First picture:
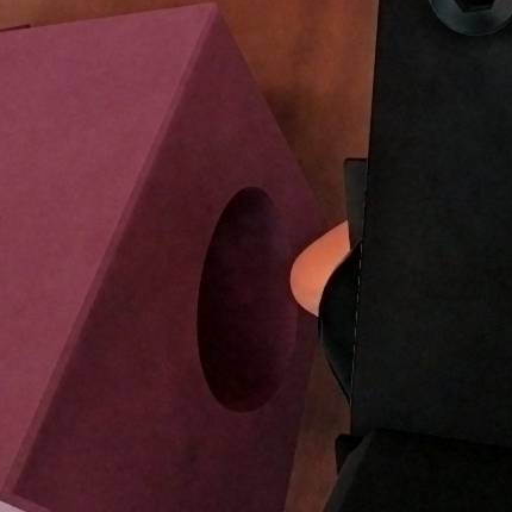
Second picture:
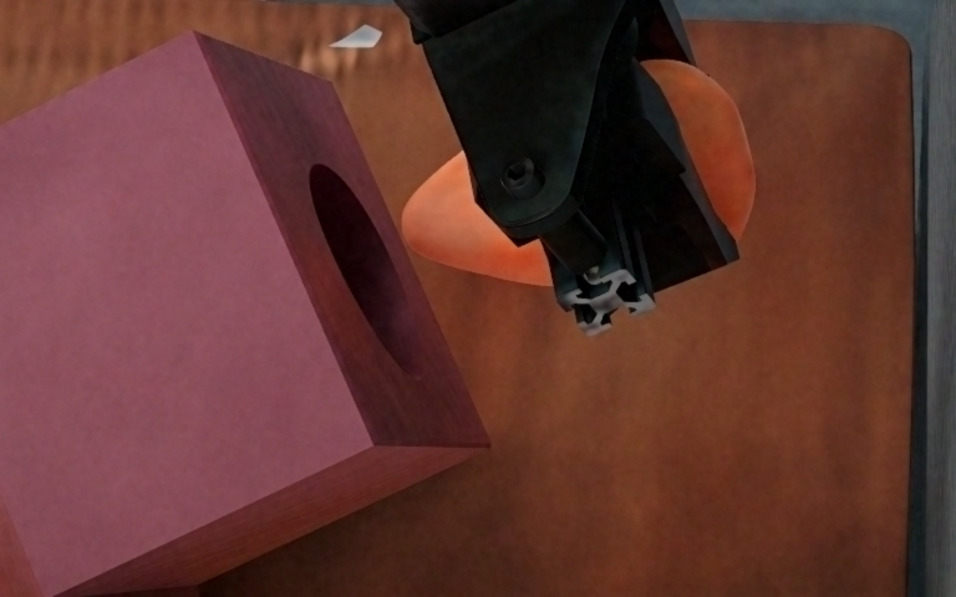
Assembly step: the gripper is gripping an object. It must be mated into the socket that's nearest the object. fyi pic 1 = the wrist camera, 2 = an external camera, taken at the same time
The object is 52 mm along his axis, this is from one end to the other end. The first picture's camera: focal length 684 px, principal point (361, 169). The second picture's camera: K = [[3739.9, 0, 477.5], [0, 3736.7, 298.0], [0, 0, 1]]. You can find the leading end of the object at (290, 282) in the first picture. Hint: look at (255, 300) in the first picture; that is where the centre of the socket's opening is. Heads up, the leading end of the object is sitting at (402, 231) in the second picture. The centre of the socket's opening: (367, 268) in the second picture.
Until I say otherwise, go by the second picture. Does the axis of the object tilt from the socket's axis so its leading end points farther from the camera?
No
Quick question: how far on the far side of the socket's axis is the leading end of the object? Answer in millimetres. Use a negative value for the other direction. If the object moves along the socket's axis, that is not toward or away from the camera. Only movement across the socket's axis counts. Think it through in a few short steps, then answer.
The second picture: leading end at (402, 231), socket at (367, 268)
The first picture: leading end at (290, 282), socket at (255, 300)
Let g be the gap along the axis, d the offset away from the second picture's camera, and s the offset downward in the second picture
s ≈ -2.7 mm
In the second picture it looks 7.0 mm out along the axis: 0.98 g + 0.22 d = 7.0
In the first picture it looks -2.8 mm across the axis (down is positive): -0.94 d + 0.33 s = -2.8
Solving: g = 6.7 mm, d = 2.0 mm
Final answer: 2.0
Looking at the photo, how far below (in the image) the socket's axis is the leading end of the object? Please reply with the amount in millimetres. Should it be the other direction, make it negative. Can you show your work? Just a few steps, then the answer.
Leading end at (402, 231), socket at (367, 268)
Gap along the axis ≈ 6.8 mm
Pushed straight in, it lands at (362, 250)
Its miss has a component of 18.3 px up in the image
Scale that way ≈ 6.75 px/mm
Offset = 18.3 / 6.75 = 2.7 mm
Final answer: -2.7
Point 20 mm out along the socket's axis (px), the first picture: (376, 300)
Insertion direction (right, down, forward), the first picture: [-0.96, 0.06, 0.28]
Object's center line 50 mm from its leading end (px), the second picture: (730, 151)
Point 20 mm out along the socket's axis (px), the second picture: (487, 210)
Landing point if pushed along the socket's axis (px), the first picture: (250, 282)
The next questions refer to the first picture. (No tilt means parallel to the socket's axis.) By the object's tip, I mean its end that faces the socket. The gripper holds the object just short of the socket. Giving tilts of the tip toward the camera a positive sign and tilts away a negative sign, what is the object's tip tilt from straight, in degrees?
+15°
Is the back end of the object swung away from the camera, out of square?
Yes
